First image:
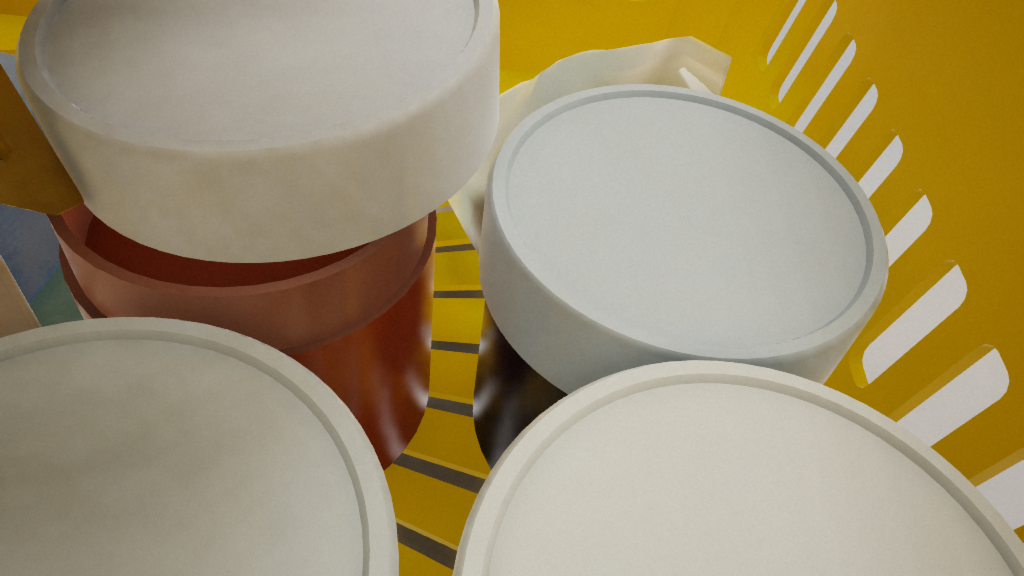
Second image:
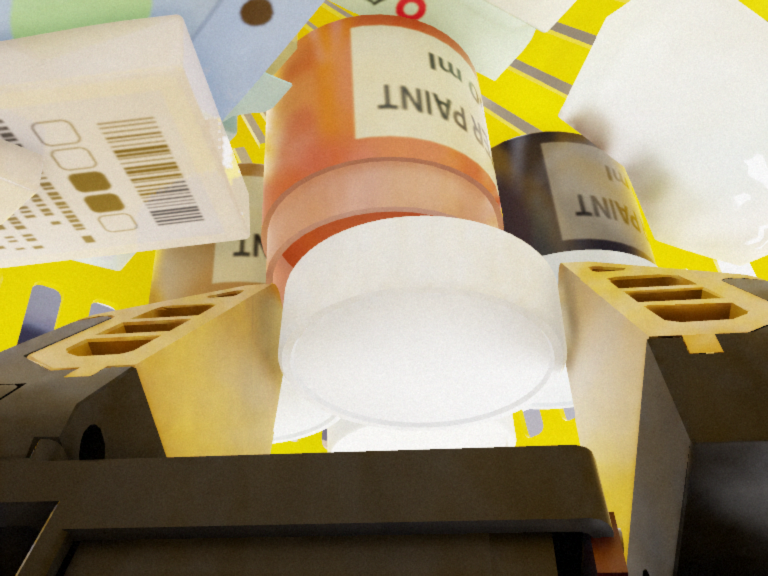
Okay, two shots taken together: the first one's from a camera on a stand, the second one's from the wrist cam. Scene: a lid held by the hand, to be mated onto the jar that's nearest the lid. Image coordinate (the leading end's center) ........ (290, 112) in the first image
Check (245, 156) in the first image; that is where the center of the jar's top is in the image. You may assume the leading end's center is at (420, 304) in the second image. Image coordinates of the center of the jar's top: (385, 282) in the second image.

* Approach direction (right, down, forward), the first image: [-0.10, 0.66, 0.75]
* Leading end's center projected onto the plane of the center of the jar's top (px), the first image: (294, 144)
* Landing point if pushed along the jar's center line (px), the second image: (418, 283)
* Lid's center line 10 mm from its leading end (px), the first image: (275, 44)
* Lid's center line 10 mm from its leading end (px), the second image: (421, 346)
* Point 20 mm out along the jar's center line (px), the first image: (219, 18)
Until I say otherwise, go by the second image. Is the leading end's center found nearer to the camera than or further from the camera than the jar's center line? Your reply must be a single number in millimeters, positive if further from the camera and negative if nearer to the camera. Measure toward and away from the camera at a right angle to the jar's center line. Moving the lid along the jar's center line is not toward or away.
+1.1
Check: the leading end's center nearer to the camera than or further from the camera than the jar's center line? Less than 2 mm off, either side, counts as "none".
none
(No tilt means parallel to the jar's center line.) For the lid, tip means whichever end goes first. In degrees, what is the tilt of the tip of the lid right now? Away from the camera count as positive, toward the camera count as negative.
+3°
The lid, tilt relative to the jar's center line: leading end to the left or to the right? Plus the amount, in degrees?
4 degrees right
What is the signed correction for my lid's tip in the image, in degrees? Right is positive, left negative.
-4°
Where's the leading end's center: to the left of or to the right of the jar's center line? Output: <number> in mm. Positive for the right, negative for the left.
+6.6
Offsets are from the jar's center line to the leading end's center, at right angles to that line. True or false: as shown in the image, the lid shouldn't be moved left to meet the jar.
False
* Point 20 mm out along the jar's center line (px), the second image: (391, 370)
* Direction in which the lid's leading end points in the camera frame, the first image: [-0.02, 0.66, 0.75]
